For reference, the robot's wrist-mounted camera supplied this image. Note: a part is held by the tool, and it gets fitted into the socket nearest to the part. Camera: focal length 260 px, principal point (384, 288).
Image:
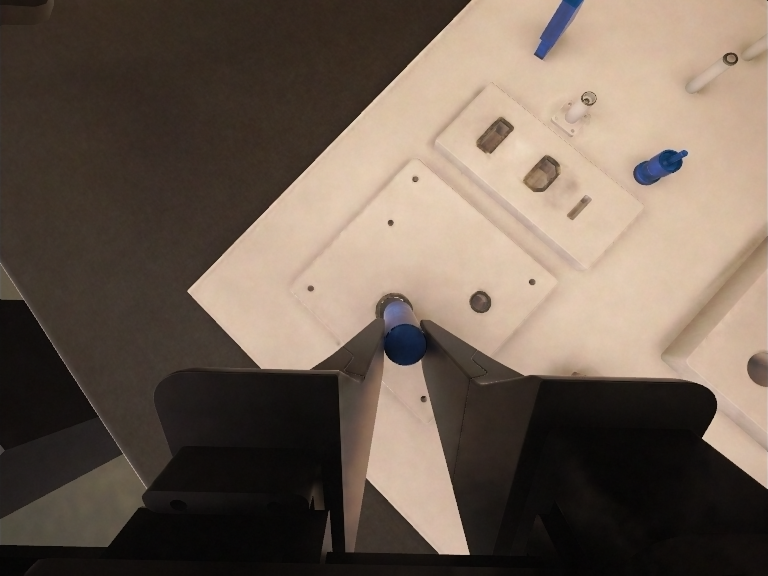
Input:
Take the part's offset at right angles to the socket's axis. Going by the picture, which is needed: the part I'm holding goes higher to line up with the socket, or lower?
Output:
higher
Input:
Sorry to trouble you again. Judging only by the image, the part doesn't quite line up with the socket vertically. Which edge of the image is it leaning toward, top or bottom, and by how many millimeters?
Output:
Bottom, 2 mm
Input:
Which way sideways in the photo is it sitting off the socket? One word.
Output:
right
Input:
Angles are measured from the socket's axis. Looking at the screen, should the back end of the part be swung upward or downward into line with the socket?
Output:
upward
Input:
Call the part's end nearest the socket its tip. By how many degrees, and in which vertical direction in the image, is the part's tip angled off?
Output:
12° up
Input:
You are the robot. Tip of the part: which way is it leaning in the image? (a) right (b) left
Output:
b
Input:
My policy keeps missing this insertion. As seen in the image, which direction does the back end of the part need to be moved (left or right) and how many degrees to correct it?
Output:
Left, 2 degrees
